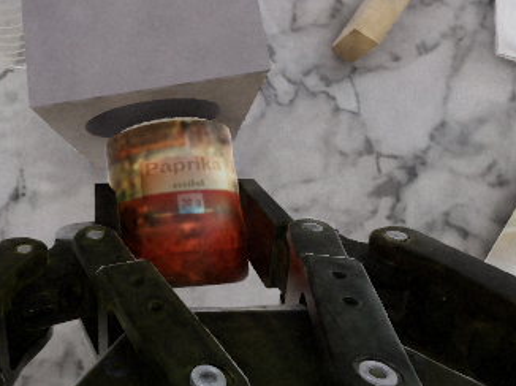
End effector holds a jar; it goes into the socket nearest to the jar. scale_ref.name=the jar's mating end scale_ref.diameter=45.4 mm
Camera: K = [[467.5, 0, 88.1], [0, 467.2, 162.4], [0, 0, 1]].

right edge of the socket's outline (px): (221, 111)
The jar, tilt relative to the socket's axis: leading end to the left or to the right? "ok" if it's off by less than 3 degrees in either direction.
ok
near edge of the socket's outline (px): (148, 100)
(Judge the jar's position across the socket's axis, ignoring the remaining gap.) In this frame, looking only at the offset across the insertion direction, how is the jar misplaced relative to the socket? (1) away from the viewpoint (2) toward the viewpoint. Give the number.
1
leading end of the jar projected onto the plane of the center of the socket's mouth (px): (164, 128)
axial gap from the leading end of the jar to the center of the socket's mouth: 0.0019 m
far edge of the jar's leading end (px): (166, 148)
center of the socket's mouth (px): (152, 121)
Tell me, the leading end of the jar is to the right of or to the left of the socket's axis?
right
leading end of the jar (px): (165, 133)
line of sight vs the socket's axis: 75 degrees
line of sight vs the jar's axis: 72 degrees
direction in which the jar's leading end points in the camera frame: [-0.08, -0.96, 0.26]
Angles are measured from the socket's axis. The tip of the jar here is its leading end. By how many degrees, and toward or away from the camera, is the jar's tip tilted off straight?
4 degrees, away from the camera.
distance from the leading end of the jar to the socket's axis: 0.0132 m
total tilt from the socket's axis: 4 degrees
